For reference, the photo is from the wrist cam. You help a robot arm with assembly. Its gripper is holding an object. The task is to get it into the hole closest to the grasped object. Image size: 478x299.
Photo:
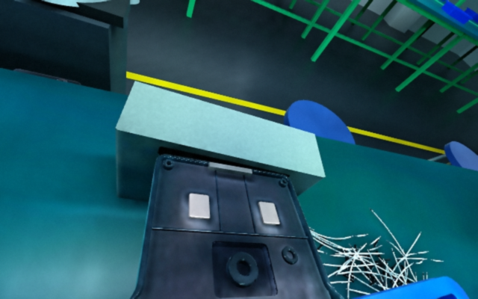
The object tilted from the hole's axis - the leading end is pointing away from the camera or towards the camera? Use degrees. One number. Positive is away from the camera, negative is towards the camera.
+10

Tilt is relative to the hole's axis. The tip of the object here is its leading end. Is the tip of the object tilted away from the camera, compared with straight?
Yes

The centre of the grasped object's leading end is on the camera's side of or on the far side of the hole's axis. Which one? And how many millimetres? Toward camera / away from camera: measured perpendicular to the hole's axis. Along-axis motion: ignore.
camera's side, 2 mm

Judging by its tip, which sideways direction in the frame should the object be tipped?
Right

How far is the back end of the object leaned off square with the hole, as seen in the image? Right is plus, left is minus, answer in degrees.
7°

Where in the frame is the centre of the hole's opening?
(226, 169)

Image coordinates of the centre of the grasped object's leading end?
(225, 173)

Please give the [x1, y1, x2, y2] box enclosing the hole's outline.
[158, 148, 289, 183]

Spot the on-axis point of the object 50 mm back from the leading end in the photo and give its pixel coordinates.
(236, 254)

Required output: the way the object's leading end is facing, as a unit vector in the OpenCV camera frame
[-0.14, -0.68, 0.72]

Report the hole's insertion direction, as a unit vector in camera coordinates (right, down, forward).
[0.00, -0.80, 0.59]

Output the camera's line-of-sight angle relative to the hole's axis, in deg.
58°

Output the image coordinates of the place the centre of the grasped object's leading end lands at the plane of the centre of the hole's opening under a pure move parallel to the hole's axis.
(226, 167)

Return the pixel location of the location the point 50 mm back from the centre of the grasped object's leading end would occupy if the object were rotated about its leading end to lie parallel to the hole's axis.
(222, 261)
